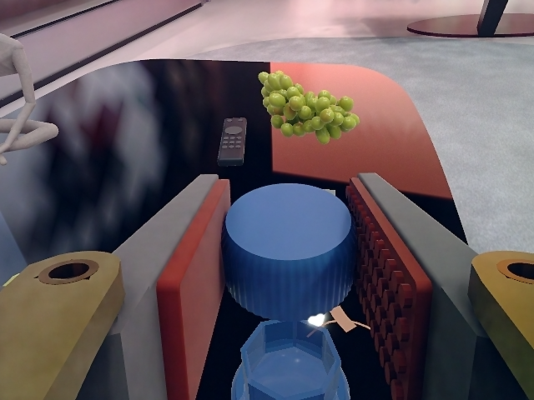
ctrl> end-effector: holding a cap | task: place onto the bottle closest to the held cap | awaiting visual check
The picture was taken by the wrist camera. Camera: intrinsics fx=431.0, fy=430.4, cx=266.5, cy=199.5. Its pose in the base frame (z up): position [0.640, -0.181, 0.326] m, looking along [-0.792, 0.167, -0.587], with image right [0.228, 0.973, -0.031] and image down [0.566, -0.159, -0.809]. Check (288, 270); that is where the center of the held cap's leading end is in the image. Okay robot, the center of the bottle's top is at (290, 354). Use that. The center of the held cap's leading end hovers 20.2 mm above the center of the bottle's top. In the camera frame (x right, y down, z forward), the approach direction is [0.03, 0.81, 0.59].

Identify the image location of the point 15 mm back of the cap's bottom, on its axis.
(288, 220)
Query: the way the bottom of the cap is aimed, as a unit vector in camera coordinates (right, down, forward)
[0.04, 0.82, 0.58]
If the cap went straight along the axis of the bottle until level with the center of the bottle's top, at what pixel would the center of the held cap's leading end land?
(288, 324)
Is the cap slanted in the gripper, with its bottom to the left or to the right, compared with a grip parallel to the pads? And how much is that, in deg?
right, 1°
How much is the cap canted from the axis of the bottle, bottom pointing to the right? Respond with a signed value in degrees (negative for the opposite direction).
0
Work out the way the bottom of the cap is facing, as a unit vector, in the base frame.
[0.02, 0.00, -1.00]
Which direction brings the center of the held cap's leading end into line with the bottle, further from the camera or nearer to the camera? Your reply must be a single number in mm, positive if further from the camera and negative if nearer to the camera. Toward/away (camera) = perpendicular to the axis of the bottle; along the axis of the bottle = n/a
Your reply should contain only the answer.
-9.1
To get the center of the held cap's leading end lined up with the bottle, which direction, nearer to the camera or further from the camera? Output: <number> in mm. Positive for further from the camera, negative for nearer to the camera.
-9.1
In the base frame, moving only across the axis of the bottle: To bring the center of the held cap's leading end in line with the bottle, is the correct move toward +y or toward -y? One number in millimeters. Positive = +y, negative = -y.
-2.1
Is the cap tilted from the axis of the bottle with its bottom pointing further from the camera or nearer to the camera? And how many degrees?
nearer, 1°
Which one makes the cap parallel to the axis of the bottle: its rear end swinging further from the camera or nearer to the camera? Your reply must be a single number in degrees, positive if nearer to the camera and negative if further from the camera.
1
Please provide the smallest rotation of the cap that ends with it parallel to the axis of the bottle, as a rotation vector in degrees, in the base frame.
[0, 1, 0]
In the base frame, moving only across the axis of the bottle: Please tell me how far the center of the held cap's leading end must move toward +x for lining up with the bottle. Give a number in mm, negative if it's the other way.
8.9
